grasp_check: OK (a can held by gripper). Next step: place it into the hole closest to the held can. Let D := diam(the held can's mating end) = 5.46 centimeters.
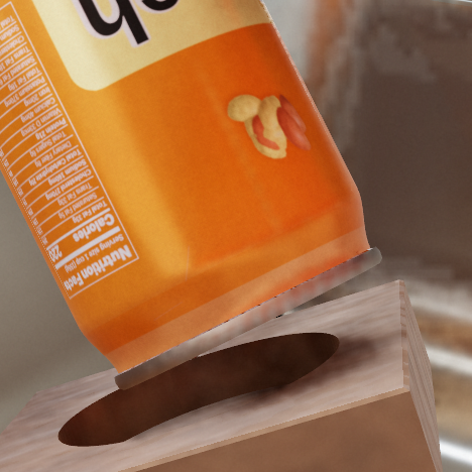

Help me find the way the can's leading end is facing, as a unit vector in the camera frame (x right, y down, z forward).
[0.45, 0.89, -0.02]
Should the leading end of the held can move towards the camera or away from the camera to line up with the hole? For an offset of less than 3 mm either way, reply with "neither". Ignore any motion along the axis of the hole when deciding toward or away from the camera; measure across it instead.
Away
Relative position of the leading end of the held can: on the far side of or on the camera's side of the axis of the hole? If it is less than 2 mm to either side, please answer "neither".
Camera's side
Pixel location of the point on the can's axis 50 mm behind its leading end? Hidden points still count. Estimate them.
(128, 79)
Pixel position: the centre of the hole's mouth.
(197, 386)
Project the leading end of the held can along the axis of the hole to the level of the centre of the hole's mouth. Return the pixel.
(267, 374)
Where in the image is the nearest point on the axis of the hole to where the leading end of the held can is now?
(181, 340)
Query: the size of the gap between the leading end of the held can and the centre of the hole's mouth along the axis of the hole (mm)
9 mm
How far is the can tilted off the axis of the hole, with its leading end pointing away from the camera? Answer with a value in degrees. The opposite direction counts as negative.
-10
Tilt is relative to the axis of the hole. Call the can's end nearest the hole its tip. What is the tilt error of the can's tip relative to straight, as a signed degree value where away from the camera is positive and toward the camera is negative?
-10°
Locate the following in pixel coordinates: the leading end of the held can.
(251, 326)
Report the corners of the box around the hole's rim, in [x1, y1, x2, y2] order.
[57, 332, 339, 446]
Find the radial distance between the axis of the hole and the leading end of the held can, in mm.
16 mm
